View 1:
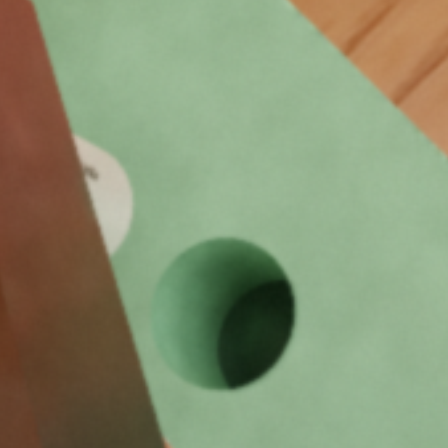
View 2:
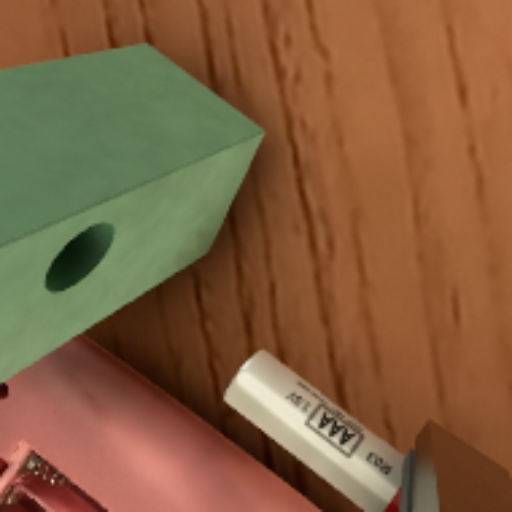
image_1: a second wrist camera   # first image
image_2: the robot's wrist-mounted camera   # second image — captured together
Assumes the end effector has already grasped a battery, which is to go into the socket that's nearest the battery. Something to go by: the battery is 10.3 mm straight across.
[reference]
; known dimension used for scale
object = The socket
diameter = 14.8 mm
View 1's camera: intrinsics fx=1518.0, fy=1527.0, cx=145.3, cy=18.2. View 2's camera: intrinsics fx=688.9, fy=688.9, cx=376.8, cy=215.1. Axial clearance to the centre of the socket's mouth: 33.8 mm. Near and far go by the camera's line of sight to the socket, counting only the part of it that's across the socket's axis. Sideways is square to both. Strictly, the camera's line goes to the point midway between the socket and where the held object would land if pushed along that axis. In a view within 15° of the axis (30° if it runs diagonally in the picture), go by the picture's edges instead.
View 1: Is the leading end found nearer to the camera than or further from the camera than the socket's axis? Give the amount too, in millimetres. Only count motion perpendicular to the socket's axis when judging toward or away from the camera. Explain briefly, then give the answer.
View 1: leading end at (75, 209), socket at (221, 312)
View 2: leading end at (243, 373), socket at (81, 257)
Let g be the gap along the axis, d the offset away from view 1's camera, and s the offset downward in view 1
s ≈ -1.3 mm
In view 1 it looks 14.0 mm out along the axis: 0.34 g + 0.94 d + 0.01 s = 14.0
In view 2 it looks 31.8 mm out along the axis: 0.91 g + 0.16 d - 0.37 s = 31.8
Solving: g = 34.0 mm, d = 2.6 mm
=> further, 2.6 mm

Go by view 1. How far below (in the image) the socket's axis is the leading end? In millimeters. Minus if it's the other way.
-1.3

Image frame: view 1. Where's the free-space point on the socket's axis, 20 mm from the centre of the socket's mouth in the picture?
(152, 273)

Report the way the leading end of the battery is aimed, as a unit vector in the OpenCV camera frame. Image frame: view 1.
[0.37, 0.29, 0.89]

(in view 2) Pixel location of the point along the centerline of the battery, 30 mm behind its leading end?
(389, 486)

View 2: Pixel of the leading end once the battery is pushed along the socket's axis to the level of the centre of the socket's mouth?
(93, 252)

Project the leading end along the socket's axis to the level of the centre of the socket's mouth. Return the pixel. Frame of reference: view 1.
(205, 288)

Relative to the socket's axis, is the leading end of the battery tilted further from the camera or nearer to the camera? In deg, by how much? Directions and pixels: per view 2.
further, 3°

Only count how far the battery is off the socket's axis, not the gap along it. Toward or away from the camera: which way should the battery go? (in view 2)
Toward the camera

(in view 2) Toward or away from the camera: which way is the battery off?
Away from the camera
